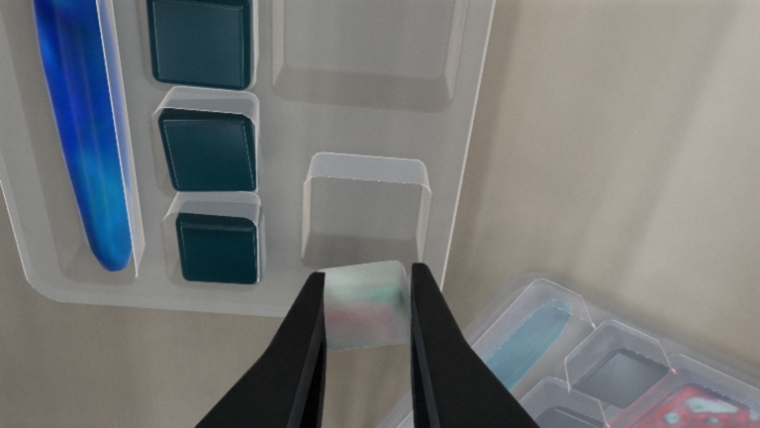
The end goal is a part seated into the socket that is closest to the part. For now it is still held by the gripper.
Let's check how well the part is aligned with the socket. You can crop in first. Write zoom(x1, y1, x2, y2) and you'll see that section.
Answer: zoom(240, 130, 500, 390)
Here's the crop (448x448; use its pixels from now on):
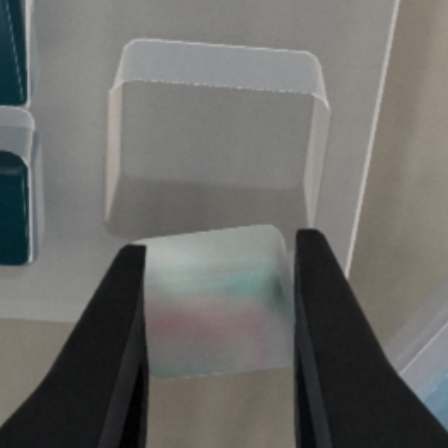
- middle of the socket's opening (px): (214, 170)
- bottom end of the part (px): (213, 277)
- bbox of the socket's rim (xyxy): [103, 79, 334, 252]
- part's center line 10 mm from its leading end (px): (212, 331)
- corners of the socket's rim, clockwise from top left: (108, 79), (334, 97), (309, 252), (103, 237)
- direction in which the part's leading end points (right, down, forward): [0.01, -0.61, 0.79]
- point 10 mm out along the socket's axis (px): (211, 218)
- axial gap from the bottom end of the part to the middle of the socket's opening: 11 mm
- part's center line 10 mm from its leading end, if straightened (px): (211, 331)
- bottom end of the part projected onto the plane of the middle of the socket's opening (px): (215, 224)
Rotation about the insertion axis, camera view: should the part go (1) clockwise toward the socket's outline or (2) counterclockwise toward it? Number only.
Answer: 1
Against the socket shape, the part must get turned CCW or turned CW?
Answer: CW
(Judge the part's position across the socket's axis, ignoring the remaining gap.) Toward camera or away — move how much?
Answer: 10 mm toward the camera.
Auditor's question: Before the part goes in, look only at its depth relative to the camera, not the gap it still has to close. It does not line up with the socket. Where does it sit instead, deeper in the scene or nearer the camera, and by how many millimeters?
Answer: Deeper in the scene, 10 mm
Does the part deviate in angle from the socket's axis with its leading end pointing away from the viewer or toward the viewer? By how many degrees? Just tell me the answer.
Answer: 0°
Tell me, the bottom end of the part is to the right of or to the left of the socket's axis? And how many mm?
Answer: right, 1 mm
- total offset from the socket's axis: 10 mm
